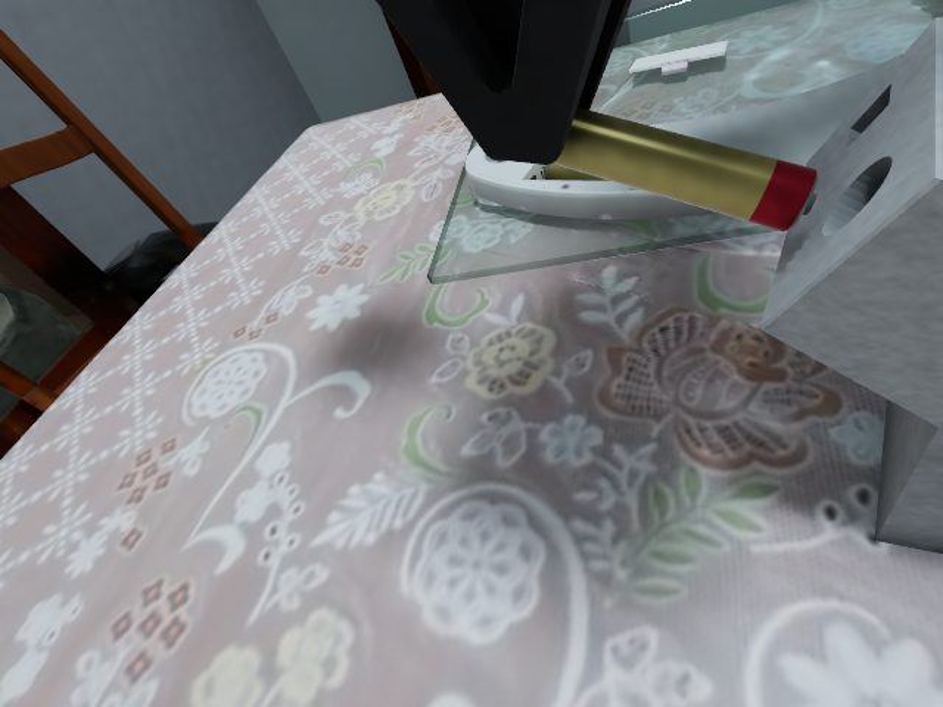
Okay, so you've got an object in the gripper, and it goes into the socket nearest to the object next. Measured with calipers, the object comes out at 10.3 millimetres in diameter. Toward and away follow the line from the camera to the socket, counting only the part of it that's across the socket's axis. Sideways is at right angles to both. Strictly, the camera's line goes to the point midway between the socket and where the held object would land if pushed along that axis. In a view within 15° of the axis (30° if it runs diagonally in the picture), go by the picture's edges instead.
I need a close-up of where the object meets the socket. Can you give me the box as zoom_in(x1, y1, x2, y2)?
zoom_in(583, 0, 943, 360)
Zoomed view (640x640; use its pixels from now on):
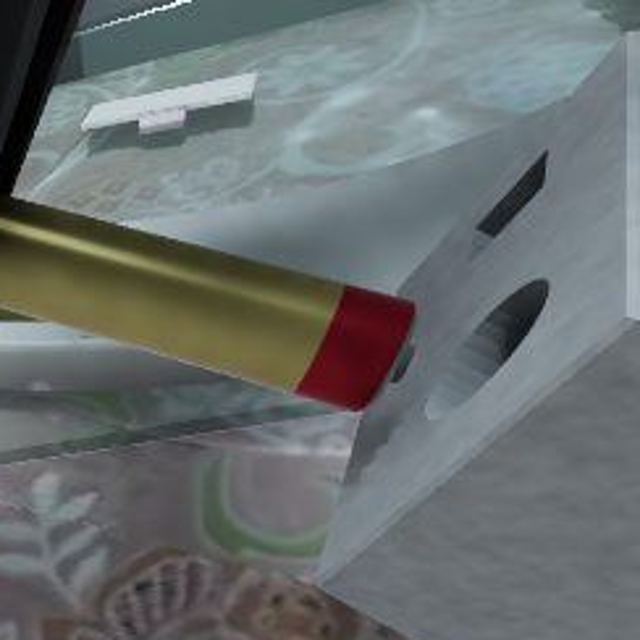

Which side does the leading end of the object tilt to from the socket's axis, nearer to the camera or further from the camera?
nearer

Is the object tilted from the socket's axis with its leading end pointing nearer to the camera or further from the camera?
nearer

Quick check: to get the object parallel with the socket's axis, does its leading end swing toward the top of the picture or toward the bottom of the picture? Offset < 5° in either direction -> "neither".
down

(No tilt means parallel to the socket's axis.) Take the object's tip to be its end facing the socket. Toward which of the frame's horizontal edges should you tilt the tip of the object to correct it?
Toward the bottom edge

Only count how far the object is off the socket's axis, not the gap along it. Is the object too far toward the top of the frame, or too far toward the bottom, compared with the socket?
Too far toward the bottom

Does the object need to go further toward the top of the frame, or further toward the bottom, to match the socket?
Further toward the top

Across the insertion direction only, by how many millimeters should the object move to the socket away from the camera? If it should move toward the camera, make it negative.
-5.0 mm

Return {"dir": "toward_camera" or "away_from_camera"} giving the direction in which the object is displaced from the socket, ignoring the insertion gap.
{"dir": "away_from_camera"}

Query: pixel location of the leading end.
[405, 364]

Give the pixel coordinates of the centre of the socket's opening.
[483, 351]

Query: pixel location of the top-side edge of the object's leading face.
[434, 312]

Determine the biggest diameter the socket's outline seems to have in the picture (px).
182 px

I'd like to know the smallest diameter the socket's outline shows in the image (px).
45 px

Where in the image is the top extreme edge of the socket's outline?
[544, 278]

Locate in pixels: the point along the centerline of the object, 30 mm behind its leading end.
[86, 275]

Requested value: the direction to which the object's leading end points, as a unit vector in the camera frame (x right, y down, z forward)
[0.88, 0.38, -0.28]

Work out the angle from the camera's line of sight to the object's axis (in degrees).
81°

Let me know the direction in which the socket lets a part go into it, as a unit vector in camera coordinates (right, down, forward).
[0.85, 0.51, -0.13]

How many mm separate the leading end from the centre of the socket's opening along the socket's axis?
3.1 mm

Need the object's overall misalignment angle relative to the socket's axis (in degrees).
12°
